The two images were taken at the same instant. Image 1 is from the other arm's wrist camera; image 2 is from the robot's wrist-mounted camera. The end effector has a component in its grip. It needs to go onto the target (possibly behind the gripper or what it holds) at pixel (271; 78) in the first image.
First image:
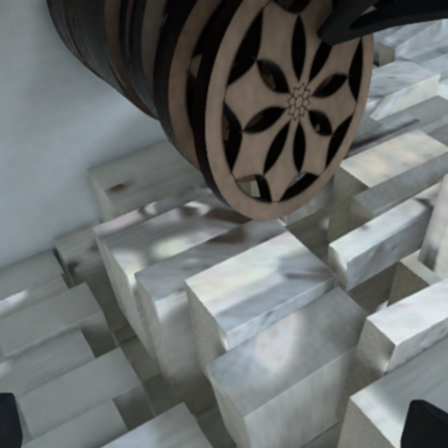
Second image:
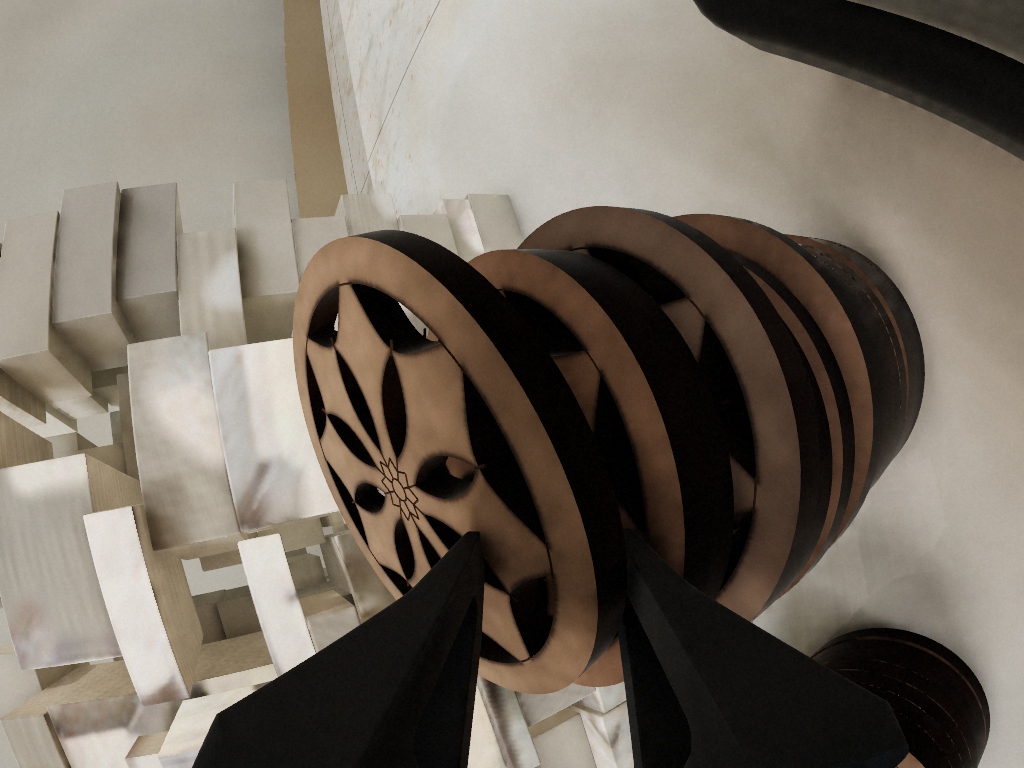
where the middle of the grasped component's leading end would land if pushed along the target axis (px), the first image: [260, 82]

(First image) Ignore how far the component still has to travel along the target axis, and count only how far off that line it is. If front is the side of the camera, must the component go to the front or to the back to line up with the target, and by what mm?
To the back, 6 mm.
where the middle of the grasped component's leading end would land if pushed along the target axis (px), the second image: [503, 456]
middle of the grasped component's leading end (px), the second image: [427, 475]
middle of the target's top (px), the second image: [509, 480]

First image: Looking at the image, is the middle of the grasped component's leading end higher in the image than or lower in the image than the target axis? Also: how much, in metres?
lower, 0.005 m

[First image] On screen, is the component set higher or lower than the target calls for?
lower
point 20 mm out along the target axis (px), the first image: [291, 91]

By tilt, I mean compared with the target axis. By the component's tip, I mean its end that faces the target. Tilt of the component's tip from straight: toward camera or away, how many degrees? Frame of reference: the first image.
Toward, 6°

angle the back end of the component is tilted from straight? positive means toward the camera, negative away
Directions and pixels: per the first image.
-6°
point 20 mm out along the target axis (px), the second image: [450, 497]
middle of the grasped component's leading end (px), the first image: [285, 98]
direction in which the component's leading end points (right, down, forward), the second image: [0.72, -0.32, 0.62]

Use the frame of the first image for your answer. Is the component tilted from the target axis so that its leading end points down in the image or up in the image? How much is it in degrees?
down, 13°

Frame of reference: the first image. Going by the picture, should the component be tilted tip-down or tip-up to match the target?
tip-up

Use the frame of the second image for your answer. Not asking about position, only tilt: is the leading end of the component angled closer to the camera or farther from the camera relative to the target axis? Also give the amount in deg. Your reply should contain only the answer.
farther, 6°

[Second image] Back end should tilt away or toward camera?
away

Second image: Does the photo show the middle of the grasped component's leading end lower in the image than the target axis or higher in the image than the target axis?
higher

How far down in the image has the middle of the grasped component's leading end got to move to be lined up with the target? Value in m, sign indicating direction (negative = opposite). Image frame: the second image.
+0.008
